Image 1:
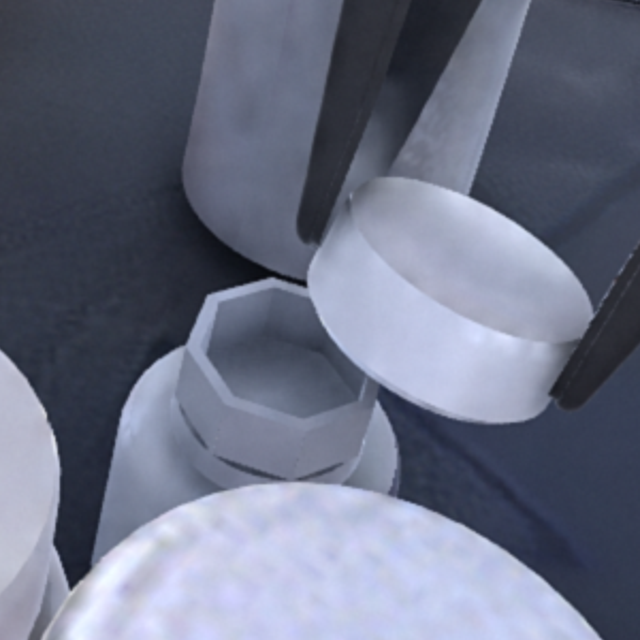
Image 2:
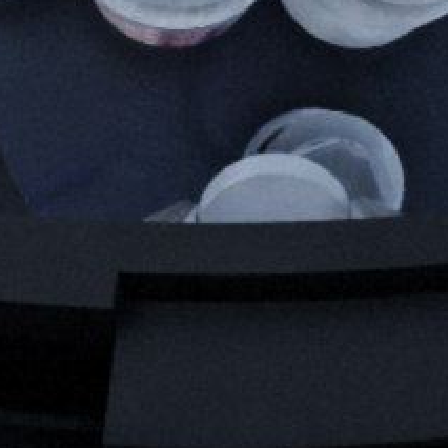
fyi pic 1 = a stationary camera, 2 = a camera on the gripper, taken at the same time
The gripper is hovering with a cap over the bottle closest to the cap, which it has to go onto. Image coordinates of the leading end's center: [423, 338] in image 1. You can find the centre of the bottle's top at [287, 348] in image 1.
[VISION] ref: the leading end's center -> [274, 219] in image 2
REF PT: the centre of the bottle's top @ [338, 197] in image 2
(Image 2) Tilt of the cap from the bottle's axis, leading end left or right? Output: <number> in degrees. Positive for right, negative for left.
6
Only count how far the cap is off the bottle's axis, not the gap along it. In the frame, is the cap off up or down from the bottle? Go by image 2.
down
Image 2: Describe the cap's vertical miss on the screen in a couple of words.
Too far down
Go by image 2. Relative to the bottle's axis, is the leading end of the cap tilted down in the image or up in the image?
up
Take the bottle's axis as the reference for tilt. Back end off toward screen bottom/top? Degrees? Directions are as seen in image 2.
Toward screen bottom, 15°
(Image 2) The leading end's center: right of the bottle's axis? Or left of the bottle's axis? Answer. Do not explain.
left
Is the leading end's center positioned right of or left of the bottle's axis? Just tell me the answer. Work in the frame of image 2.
left
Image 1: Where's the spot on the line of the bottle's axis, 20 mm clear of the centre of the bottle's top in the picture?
[328, 202]
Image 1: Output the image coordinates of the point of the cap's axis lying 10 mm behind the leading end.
[467, 259]
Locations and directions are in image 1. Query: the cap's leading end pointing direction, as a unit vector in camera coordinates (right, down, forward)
[-0.39, 0.86, 0.33]
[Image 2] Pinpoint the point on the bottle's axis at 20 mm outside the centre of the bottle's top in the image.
[359, 212]
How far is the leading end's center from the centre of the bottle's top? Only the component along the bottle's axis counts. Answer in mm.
8.2 mm
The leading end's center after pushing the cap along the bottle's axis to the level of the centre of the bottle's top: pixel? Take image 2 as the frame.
[270, 213]
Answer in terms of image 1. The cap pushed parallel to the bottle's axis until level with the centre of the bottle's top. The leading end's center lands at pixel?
[403, 395]
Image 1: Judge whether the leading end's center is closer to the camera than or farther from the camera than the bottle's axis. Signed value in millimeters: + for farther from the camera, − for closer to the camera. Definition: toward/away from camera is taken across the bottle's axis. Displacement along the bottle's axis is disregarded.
-1.0
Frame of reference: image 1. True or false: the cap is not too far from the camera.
True
